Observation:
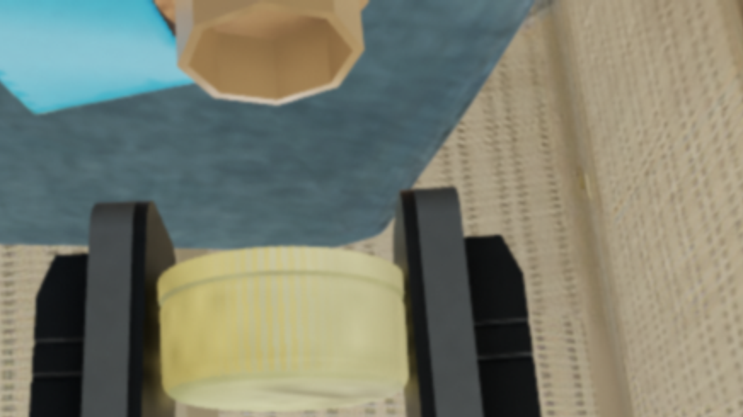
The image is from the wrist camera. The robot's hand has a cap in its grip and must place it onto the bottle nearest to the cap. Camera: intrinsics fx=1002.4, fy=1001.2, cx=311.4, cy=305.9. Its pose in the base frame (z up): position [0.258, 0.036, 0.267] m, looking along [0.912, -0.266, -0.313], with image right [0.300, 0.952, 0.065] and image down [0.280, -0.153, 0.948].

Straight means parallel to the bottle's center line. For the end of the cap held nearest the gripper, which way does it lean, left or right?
left
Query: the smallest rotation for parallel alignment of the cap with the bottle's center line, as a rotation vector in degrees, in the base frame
[-3, -4, 0]
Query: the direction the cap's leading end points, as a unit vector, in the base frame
[-0.06, 0.05, -1.00]
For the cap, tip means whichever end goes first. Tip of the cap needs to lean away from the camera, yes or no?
Yes
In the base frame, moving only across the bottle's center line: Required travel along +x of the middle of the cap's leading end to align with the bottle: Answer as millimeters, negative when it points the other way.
0
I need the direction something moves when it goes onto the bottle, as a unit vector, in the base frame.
[0.00, 0.00, -1.00]
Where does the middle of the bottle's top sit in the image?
[270, 58]
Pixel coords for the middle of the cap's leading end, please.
[281, 282]
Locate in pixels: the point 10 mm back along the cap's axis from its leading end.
[283, 361]
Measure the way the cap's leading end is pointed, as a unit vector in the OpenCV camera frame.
[-0.03, -0.97, 0.24]
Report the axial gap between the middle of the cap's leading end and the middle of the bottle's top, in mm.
32
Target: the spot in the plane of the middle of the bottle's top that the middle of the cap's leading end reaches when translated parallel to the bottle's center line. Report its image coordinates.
[268, 58]
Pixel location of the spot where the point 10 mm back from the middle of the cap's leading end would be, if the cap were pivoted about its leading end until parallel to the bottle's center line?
[286, 359]
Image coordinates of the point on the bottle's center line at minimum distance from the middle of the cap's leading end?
[283, 281]
